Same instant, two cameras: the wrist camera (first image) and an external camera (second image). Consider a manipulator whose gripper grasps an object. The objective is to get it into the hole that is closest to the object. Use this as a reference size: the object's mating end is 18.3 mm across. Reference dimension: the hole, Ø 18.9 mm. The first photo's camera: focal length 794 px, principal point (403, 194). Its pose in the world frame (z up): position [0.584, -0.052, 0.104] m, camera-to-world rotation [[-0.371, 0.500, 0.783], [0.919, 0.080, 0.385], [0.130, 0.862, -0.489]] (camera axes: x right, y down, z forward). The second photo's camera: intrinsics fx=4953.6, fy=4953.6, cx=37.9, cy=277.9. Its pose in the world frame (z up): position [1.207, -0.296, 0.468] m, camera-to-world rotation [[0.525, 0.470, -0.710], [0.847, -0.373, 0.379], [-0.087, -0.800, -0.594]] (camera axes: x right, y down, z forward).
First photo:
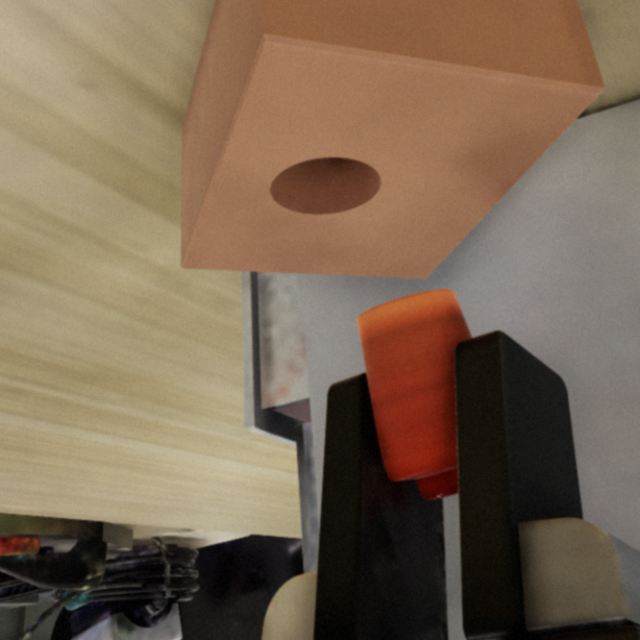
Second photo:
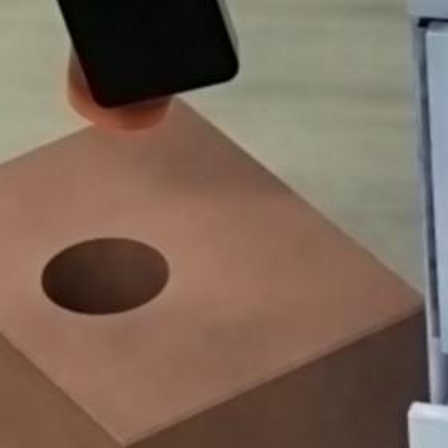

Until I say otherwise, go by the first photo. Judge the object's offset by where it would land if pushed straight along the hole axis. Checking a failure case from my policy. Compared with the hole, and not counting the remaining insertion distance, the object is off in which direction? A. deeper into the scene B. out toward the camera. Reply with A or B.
B
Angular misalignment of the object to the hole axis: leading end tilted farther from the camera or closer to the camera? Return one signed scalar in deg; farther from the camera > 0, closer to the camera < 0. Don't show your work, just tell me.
-12.3
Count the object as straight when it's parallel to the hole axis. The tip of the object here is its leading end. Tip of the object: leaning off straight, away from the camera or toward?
Toward
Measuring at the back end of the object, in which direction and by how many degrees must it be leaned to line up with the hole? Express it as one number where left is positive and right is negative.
+8.4°
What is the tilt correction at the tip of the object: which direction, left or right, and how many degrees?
Right, 8.4°
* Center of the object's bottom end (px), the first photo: (405, 304)
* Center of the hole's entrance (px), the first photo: (326, 187)
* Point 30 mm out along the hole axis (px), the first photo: (342, 355)
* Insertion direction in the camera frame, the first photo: [-0.13, -0.86, 0.49]
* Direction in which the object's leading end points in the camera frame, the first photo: [-0.27, -0.92, 0.28]
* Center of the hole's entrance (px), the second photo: (105, 275)
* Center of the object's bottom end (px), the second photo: (117, 100)
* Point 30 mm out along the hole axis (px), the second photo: (88, 108)
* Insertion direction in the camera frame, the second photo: [0.09, 0.80, 0.59]
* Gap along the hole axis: 0.024 m
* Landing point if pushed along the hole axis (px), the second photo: (130, 233)
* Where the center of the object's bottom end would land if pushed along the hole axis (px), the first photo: (386, 171)
